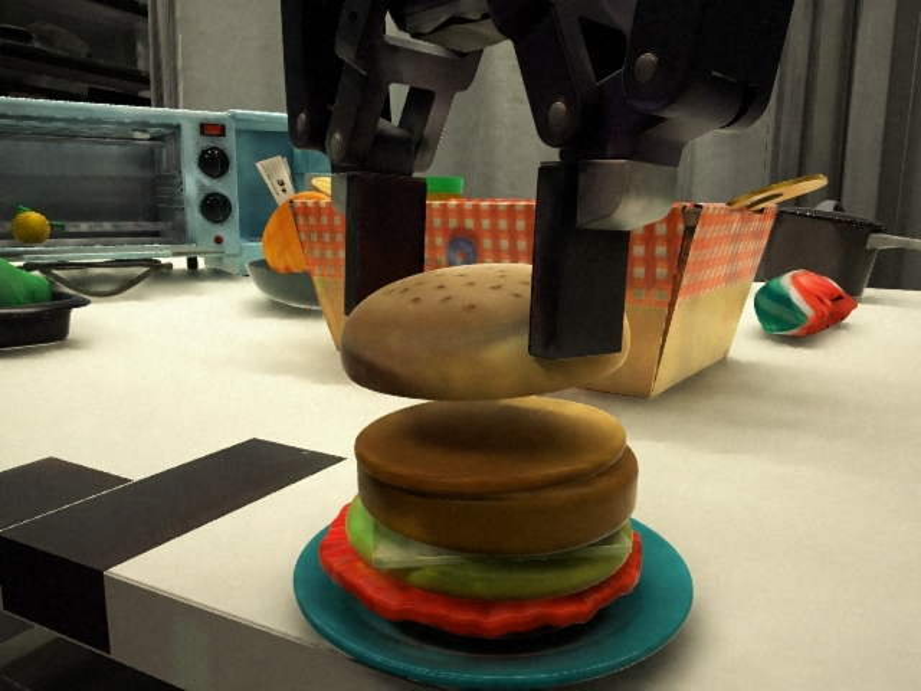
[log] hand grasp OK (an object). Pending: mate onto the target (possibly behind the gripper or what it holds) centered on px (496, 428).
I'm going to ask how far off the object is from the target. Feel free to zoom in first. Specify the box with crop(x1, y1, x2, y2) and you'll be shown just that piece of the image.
crop(250, 90, 790, 630)
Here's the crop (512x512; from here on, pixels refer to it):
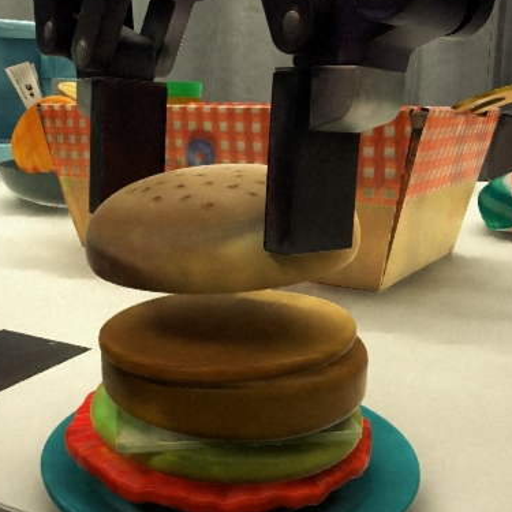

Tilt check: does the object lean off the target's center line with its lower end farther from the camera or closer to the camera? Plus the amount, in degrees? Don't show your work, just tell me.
farther, 4°

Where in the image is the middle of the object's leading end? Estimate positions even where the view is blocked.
(222, 253)

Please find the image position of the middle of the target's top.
(233, 320)

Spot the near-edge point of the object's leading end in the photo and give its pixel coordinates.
(221, 297)

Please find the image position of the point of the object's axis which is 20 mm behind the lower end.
(218, 176)

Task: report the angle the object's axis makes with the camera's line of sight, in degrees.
74°

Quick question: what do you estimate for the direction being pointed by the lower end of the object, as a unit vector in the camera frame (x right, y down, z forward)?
[0.06, 0.97, 0.25]

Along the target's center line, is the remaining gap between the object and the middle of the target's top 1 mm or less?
no

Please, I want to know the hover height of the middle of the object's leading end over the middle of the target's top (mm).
16.5 mm

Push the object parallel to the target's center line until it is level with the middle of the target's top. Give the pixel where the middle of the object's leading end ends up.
(221, 315)

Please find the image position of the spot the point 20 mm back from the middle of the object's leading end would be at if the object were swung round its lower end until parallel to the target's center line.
(223, 175)
